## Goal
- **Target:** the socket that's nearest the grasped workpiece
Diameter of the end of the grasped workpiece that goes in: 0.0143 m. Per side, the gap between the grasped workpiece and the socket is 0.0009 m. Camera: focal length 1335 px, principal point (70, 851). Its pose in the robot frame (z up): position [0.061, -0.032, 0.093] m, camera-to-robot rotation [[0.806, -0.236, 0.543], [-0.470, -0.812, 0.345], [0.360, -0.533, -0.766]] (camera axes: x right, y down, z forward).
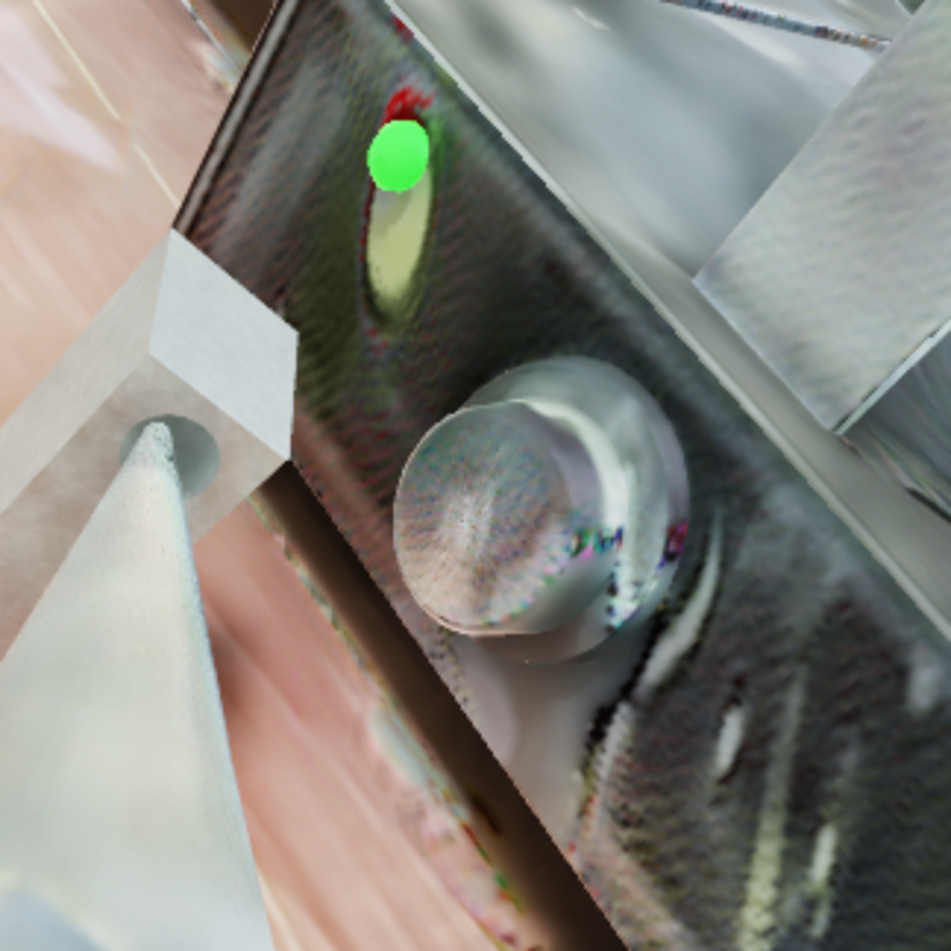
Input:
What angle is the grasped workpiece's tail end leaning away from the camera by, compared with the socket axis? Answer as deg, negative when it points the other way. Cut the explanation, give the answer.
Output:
0.3

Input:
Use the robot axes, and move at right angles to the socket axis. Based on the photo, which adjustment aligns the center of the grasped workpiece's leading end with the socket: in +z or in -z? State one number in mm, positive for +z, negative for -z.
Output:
-8.8

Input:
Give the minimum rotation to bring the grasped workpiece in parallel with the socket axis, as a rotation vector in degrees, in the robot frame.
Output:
[0, 0, 0]

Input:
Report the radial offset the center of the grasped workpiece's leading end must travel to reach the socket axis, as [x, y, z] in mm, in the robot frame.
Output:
[4.0, -3.3, -8.8]

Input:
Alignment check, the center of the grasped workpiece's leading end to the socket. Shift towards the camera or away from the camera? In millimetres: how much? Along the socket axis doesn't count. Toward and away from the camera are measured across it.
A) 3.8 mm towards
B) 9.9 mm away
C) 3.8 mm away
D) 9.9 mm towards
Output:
B
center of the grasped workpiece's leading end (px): (158, 426)
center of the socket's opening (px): (169, 459)
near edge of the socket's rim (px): (176, 415)
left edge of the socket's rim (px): (119, 451)
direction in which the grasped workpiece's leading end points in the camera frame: [0.15, -0.78, 0.60]
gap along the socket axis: 6.2 mm
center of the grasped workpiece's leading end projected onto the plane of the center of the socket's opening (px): (162, 402)
